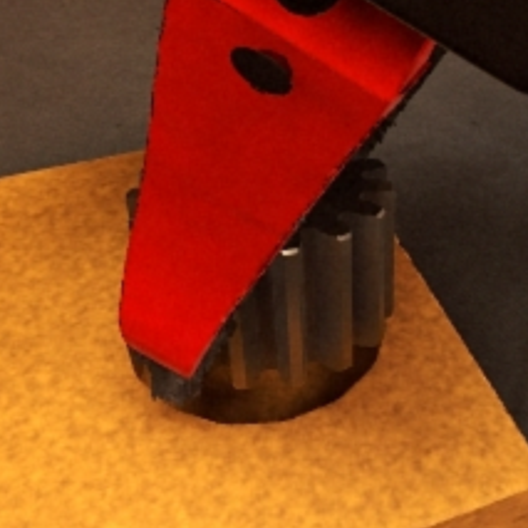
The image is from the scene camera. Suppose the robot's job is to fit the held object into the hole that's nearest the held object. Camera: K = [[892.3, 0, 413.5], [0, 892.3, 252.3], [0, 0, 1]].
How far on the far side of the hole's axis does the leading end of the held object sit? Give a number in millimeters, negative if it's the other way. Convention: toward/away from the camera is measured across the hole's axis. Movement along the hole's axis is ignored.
-2.0

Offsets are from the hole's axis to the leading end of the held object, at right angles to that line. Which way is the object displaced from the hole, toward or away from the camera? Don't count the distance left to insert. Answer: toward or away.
toward
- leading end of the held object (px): [272, 310]
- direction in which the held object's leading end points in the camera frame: [-0.03, 0.85, 0.53]
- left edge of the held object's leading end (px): [147, 321]
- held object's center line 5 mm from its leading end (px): [270, 287]
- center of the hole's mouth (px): [258, 320]
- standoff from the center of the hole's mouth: 4.3 mm
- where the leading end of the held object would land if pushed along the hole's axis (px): [273, 327]

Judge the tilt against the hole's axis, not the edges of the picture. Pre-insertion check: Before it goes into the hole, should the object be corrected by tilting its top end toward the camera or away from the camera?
Its top end should be tilted 10° toward the camera.

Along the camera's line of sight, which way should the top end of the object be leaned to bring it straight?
Toward the camera
